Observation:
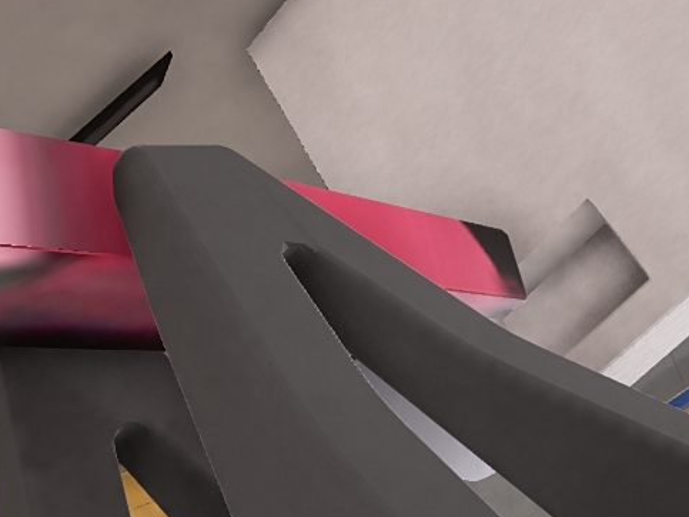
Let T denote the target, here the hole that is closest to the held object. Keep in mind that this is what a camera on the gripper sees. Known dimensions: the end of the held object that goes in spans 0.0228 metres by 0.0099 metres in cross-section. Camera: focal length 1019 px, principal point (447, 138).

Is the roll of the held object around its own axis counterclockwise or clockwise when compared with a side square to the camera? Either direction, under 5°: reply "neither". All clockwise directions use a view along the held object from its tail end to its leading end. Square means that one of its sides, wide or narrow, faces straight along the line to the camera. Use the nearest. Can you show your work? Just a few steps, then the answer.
Across its leading end, its midline runs from (448, 262) to (467, 330)
Square to the camera, that would run from (461, 260) to (454, 332)
So it's rolled about 26° counterclockwise
=> counterclockwise

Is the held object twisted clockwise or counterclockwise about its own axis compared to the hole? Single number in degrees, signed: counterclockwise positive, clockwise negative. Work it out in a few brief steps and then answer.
Across its leading end, its midline runs from (448, 262) to (467, 330)
Matched to the hole, that would run from (440, 268) to (475, 324)
So it's rolled about 18° clockwise
=> -18

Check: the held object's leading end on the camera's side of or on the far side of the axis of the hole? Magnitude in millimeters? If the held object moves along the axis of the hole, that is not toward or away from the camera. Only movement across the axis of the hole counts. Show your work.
Leading end at (457, 296), hole at (551, 299)
Gap along the axis ≈ 18.1 mm
Pushed straight in, it lands at (526, 302)
Its miss has a component of 24.4 px away from the camera
Scale that way ≈ 5.73 px/mm
Offset = 24.4 / 5.73 = 4.3 mm
=> far side, 4.3 mm

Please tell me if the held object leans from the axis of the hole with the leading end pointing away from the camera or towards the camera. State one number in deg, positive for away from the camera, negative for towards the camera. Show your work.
Leading end at (457, 296)
50 mm back along its center line: (166, 267)
If it were straight, that would be at (164, 269)
The difference has a component of 1.6 px towards the camera
At about 6.53 px/mm, that's 1.6 / 6.53 = 0.2 mm
Its tail end leans asin(0.2 / 50) = 0° that way
=> 0

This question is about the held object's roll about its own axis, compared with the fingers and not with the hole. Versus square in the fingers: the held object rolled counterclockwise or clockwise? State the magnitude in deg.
clockwise, 19°

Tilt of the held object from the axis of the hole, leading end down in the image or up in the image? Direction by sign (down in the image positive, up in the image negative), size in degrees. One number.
0
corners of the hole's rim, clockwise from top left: (463, 317), (588, 196), (650, 278), (515, 400)
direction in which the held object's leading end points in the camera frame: [0.58, 0.18, 0.79]
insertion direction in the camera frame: [0.59, 0.18, 0.79]
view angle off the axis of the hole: 30°
